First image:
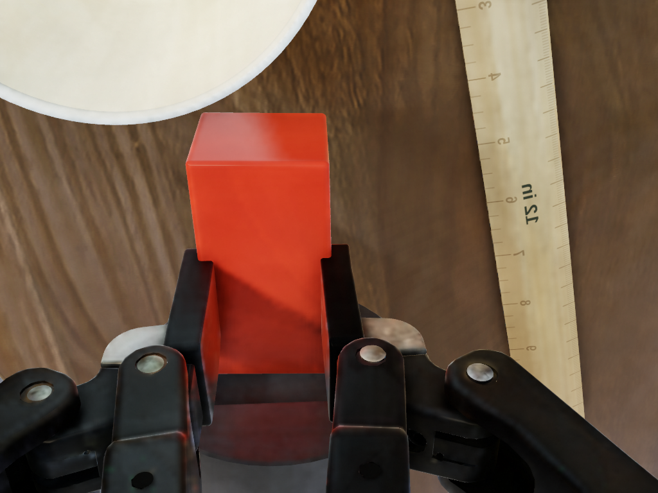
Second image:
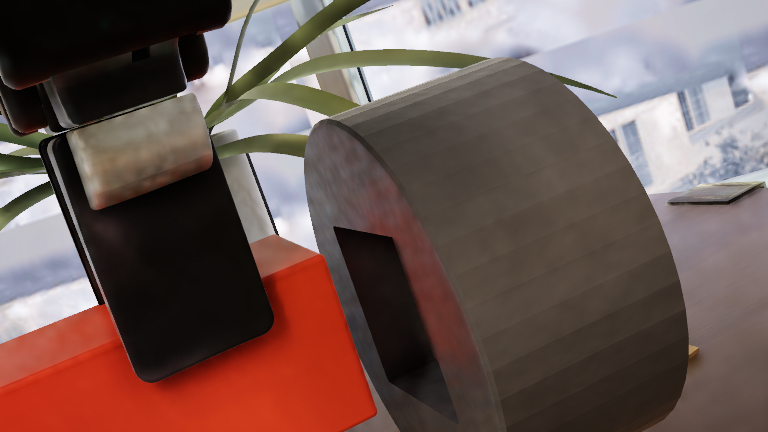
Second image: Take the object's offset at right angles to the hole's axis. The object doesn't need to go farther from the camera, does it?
Yes, it does.

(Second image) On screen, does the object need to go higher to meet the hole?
No
